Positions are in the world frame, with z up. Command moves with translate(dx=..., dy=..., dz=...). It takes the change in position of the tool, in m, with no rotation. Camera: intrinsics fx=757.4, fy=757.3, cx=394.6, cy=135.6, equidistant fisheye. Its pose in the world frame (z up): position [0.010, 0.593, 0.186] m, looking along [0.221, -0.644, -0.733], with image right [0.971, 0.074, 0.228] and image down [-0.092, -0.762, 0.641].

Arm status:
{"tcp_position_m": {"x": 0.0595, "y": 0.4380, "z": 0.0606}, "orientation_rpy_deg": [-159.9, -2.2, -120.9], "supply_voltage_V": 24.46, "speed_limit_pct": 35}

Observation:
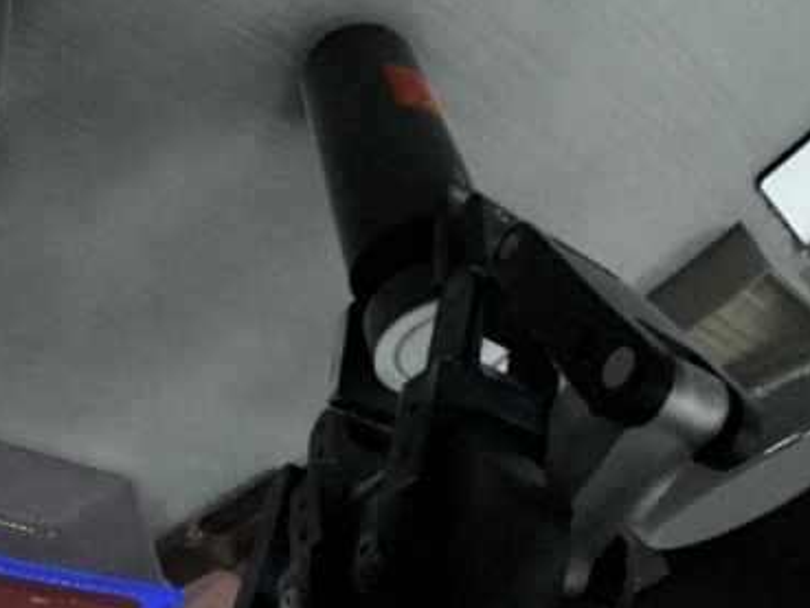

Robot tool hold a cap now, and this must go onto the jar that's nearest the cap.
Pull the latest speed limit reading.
35%

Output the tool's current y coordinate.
0.4380
